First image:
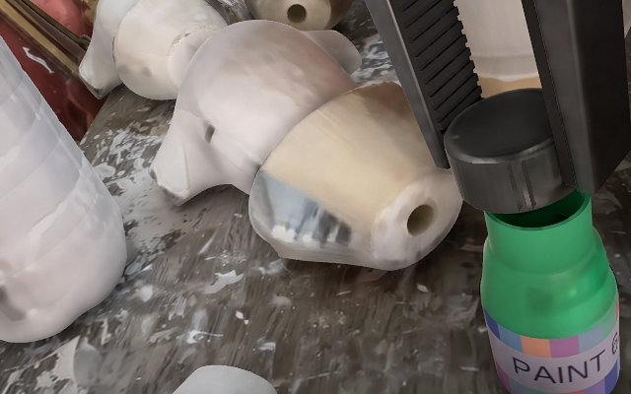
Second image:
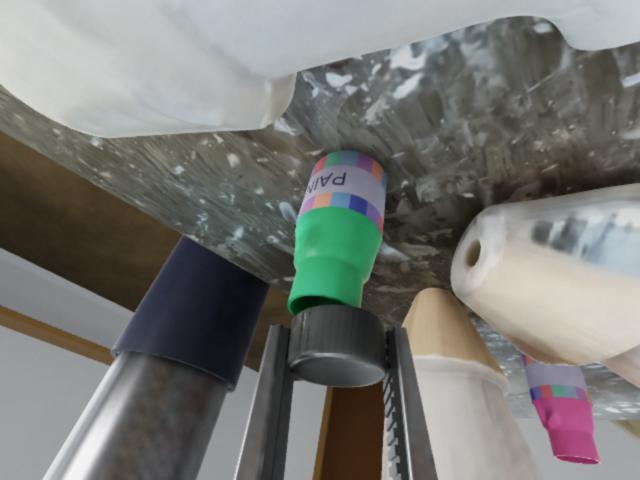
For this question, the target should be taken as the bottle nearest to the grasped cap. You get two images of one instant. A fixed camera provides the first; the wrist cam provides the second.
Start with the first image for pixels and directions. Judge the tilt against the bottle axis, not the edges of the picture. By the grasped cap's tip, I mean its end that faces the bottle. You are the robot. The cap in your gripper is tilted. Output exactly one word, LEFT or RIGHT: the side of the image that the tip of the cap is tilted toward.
RIGHT
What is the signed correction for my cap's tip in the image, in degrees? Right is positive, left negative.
-5.5°
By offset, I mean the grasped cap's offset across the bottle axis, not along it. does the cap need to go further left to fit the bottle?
no
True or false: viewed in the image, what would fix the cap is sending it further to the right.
True
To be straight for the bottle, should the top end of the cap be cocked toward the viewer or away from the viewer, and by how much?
Toward the viewer, 3.3°
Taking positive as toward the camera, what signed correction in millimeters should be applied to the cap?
+7 mm
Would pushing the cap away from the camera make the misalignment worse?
Yes
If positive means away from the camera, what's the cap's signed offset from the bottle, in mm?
+7 mm
